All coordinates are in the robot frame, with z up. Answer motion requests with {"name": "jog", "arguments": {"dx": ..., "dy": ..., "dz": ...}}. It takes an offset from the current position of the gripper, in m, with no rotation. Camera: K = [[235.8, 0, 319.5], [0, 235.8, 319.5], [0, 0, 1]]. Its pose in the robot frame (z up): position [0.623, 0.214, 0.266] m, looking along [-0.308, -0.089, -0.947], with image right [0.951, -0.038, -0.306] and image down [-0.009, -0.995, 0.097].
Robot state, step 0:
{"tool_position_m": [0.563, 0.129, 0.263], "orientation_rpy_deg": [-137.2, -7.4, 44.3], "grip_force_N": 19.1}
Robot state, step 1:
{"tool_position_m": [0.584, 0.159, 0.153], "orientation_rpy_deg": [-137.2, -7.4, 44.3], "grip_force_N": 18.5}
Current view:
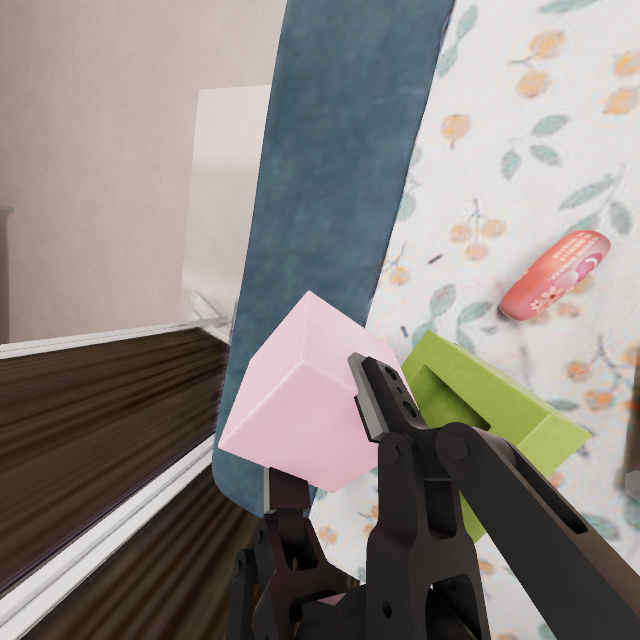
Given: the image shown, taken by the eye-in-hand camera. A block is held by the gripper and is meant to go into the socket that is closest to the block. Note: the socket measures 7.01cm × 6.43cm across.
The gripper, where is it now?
[0.584, 0.159, 0.153]
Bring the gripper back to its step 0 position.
{"name": "jog", "arguments": {"dx": -0.021, "dy": -0.030, "dz": 0.110}}
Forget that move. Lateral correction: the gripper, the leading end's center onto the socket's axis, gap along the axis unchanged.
{"name": "jog", "arguments": {"dx": -0.003, "dy": 0.003, "dz": -0.006}}
